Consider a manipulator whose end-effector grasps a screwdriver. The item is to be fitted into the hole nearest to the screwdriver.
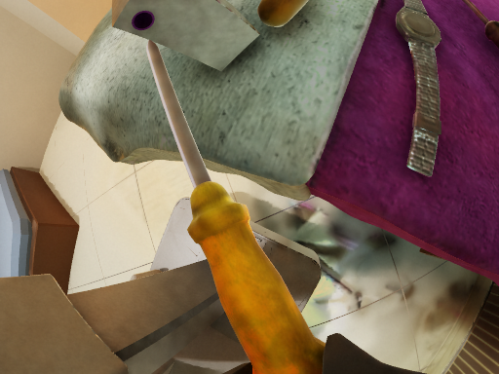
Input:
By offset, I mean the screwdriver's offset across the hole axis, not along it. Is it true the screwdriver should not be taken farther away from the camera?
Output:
Yes
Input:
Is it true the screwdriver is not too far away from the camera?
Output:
No
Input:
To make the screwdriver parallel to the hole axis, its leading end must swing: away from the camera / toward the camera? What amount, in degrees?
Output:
1° away
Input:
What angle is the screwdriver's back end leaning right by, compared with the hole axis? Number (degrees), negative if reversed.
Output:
0
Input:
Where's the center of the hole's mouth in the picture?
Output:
x=143, y=20
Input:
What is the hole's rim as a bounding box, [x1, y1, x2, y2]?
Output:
[133, 12, 152, 28]
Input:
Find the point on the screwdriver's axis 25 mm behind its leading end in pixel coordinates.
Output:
x=160, y=74
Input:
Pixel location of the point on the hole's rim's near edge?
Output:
x=141, y=12
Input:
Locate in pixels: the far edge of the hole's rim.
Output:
x=145, y=28
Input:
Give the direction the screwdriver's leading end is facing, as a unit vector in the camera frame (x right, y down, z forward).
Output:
[-0.42, -0.87, 0.23]
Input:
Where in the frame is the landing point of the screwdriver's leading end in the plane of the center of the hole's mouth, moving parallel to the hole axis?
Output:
x=146, y=29
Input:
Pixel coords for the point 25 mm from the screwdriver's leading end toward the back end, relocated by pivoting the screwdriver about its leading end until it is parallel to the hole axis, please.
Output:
x=159, y=73
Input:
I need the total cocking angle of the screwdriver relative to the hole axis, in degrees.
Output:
1
